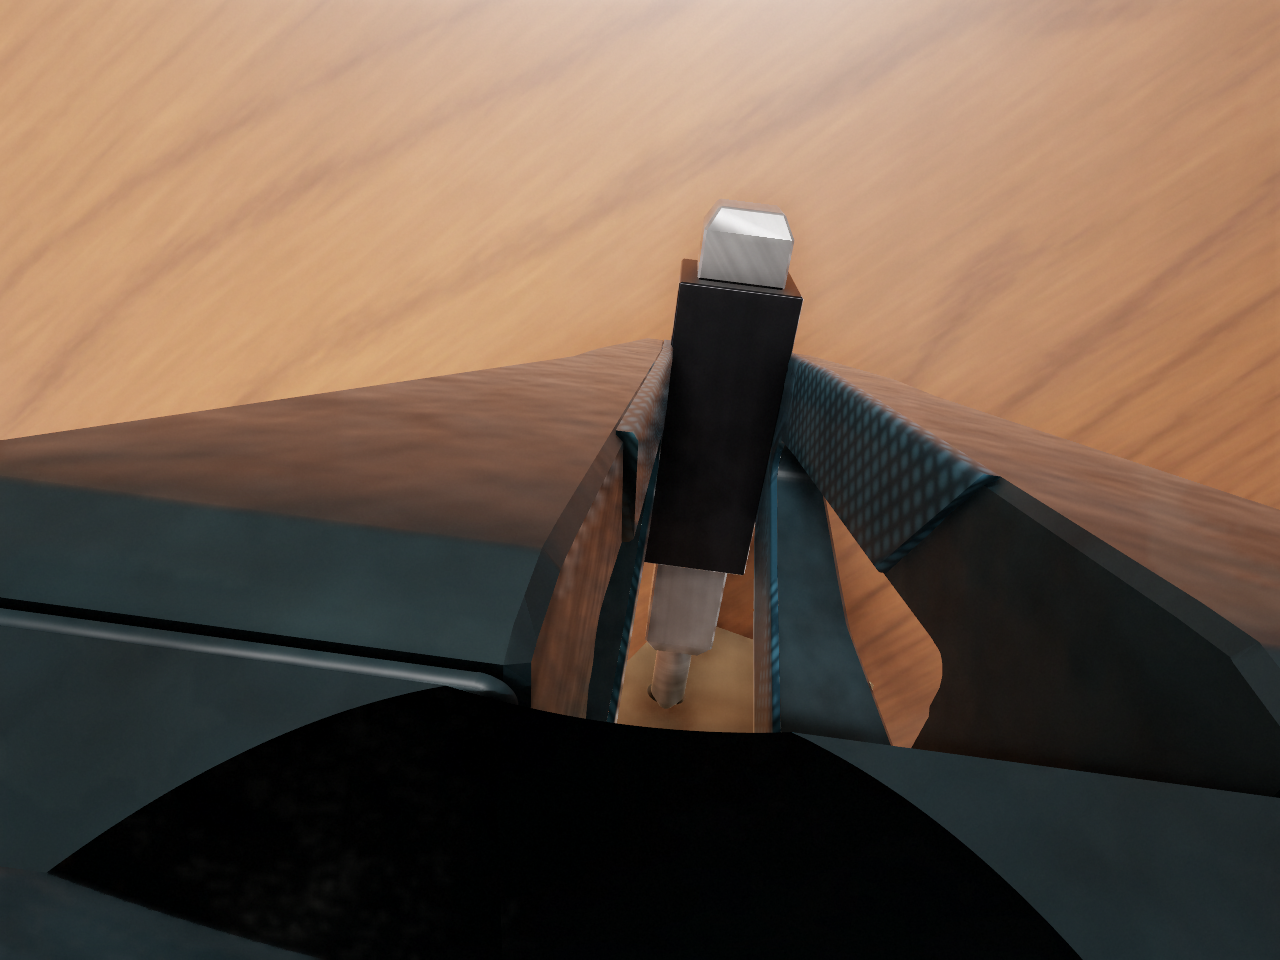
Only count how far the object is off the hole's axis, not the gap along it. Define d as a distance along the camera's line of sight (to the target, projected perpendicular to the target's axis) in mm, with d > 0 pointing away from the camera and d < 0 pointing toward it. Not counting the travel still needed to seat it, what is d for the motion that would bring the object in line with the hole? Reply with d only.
6
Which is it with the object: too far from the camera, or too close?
Too close to the camera, 6 mm.
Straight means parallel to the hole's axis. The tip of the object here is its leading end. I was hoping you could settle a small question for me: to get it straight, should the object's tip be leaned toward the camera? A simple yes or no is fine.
Yes
